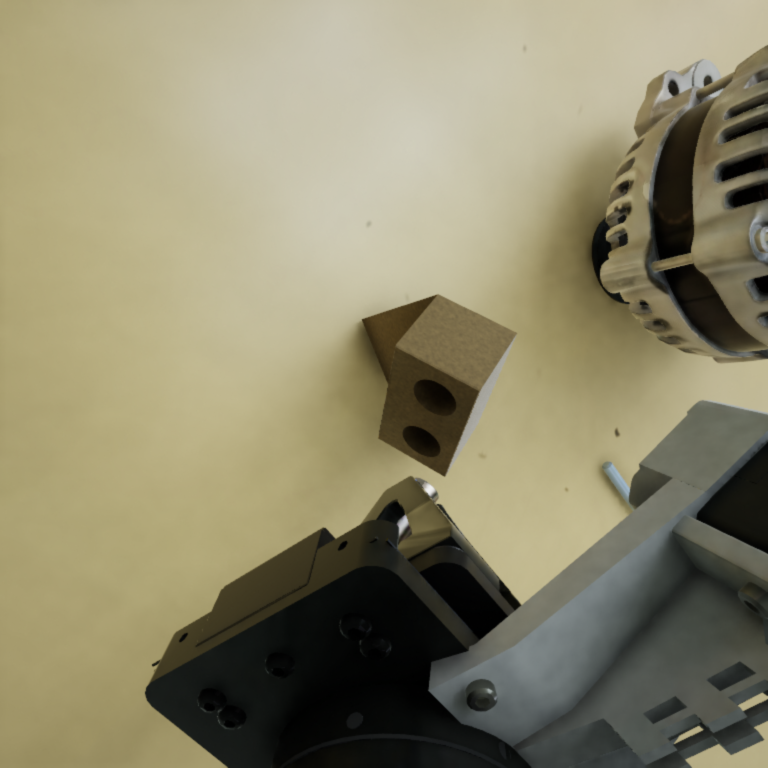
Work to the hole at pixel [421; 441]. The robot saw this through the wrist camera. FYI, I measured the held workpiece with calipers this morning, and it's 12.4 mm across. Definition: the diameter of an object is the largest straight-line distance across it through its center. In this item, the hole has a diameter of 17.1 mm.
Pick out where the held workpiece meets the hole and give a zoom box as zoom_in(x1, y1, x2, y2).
zoom_in(340, 380, 520, 560)
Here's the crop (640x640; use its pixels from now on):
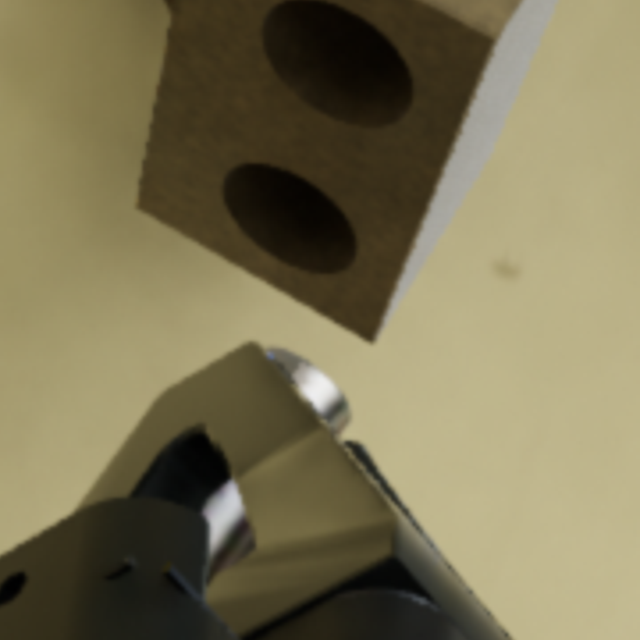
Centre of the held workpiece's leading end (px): (306, 383)
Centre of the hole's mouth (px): (288, 219)
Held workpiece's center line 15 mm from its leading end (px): (224, 491)
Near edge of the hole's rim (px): (310, 183)
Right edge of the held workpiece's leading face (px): (352, 419)
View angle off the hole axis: 58°
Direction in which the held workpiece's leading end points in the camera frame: [0.60, -0.67, 0.44]
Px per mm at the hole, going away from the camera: 4.8
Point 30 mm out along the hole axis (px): (149, 423)

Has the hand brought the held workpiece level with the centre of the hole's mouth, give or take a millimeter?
No
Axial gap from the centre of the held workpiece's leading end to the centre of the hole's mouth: 14.9 mm
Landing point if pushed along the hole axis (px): (369, 283)

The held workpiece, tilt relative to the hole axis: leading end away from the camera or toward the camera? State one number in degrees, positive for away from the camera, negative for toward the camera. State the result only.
-8
